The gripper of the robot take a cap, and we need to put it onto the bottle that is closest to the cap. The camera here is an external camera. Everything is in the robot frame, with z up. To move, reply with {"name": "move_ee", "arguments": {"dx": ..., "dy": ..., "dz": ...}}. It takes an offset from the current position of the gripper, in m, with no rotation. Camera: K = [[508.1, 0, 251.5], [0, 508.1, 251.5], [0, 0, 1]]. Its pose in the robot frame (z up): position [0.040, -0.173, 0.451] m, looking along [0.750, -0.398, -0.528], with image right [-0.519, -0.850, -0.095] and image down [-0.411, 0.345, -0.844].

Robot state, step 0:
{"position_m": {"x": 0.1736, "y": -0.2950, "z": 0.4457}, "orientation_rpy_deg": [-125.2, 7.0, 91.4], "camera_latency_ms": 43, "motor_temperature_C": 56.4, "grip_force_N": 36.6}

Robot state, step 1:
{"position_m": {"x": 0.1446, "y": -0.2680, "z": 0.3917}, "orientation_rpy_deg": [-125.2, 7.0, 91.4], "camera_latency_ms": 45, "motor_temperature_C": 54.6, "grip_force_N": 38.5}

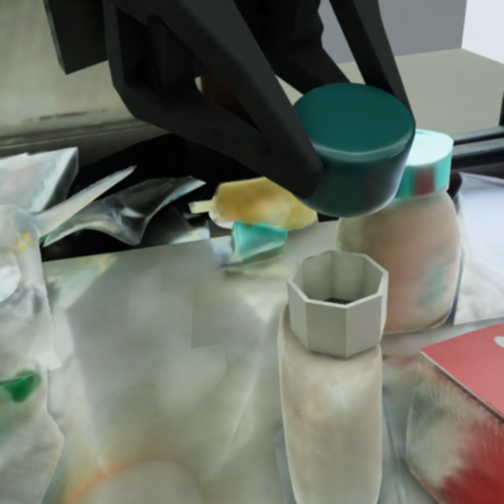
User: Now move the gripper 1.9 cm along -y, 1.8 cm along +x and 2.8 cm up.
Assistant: {"name": "move_ee", "arguments": {"dx": 0.0180, "dy": -0.0190, "dz": 0.0280}}

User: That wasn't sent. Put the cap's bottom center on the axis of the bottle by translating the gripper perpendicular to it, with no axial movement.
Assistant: {"name": "move_ee", "arguments": {"dx": -0.0176, "dy": 0.0162, "dz": 0.0000}}

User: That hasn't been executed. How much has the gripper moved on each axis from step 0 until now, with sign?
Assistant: {"x": -0.0290, "y": 0.0270, "z": -0.0540}

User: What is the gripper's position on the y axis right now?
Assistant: -0.2680 m
